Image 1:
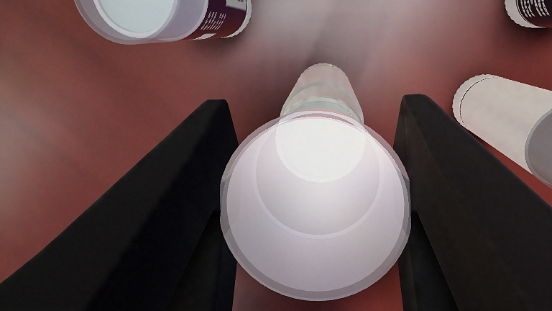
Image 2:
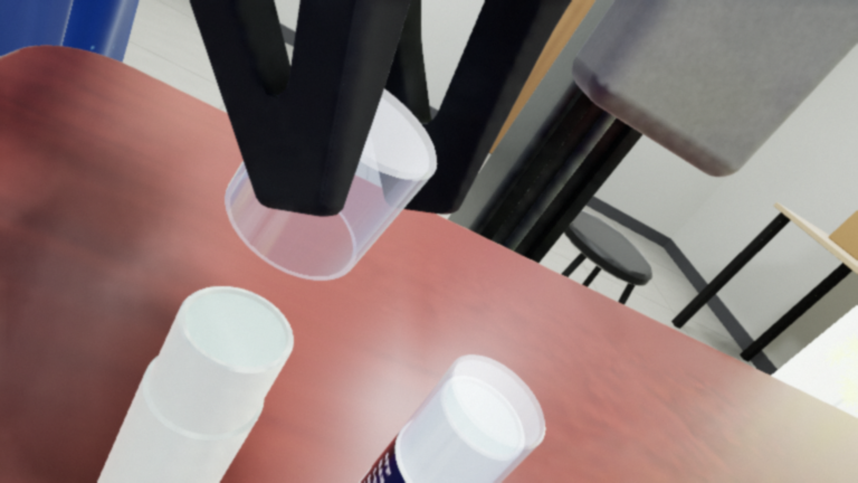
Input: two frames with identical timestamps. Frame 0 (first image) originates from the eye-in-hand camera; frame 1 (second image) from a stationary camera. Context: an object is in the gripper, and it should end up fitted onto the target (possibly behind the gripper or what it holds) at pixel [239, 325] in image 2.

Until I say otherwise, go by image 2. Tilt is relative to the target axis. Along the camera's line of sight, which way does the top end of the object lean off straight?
Toward the camera
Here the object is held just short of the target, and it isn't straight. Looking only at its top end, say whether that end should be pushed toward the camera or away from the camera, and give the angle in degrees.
Away from the camera, 6.6°
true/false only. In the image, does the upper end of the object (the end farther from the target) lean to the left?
false
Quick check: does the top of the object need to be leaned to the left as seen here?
Yes.
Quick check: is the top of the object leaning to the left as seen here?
No.
